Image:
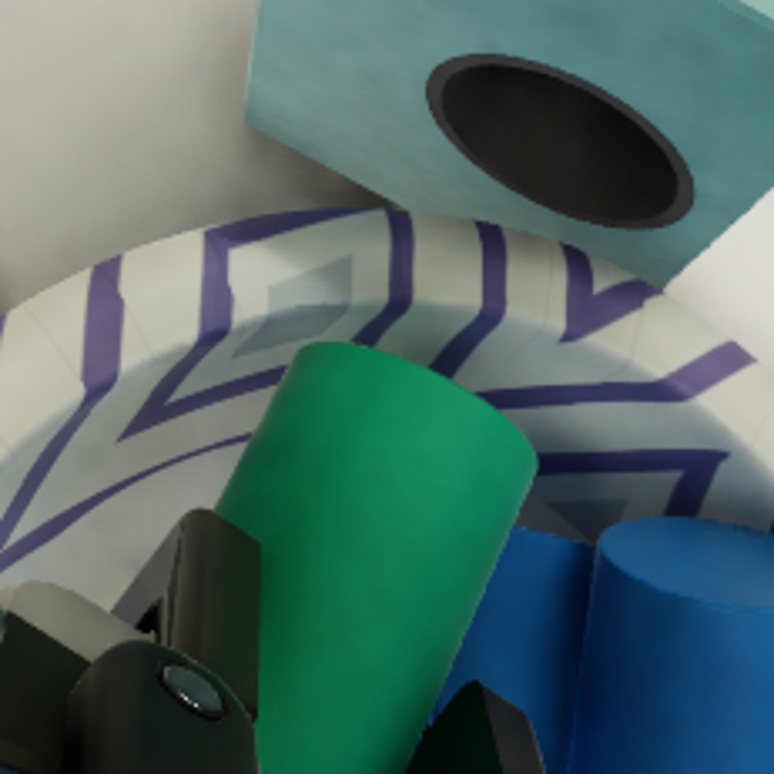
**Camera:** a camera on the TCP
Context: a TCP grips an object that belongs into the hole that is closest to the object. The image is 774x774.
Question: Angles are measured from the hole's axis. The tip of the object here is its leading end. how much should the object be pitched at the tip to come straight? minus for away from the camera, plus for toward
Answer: +3.3°
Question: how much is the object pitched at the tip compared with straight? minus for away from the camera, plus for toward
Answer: -3.3°
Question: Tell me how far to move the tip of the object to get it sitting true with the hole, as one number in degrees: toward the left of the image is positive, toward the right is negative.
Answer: -1.6°
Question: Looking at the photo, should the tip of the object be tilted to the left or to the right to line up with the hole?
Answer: To the right.
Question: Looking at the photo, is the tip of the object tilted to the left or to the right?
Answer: To the left.
